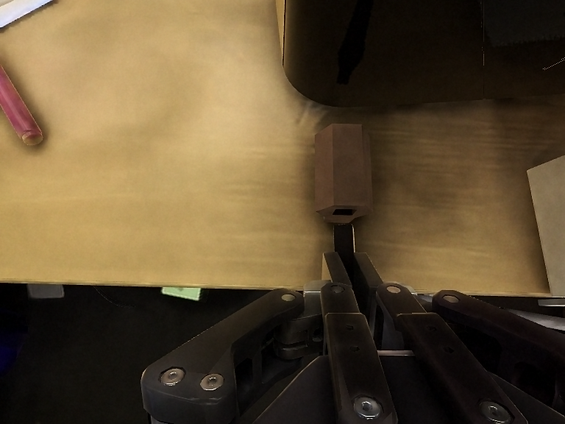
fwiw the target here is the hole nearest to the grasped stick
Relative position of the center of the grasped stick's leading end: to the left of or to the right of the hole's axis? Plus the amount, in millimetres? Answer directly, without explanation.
0.5 mm left

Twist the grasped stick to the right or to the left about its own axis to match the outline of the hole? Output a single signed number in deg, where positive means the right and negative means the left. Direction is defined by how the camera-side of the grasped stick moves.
+16

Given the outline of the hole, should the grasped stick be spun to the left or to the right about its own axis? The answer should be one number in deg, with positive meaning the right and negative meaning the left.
+16

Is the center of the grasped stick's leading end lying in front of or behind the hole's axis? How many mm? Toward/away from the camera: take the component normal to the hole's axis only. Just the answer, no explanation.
0.1 mm in front

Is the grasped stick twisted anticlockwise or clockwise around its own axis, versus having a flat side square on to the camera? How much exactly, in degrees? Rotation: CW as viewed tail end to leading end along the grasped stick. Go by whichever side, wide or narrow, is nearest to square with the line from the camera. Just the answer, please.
5° anticlockwise

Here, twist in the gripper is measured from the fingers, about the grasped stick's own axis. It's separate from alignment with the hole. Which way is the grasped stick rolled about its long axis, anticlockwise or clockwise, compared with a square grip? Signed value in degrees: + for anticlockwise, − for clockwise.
+15
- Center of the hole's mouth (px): (344, 212)
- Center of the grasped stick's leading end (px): (343, 226)
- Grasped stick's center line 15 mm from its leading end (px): (344, 255)
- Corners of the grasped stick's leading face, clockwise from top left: (332, 224), (352, 223), (353, 227), (335, 228)
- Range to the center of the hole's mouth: 18.0 cm
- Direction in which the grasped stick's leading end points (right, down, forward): [0.00, -0.97, 0.25]
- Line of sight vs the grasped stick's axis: 78°
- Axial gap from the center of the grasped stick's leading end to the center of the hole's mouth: 7.3 mm
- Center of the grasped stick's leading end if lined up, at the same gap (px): (344, 226)
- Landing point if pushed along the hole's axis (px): (343, 212)
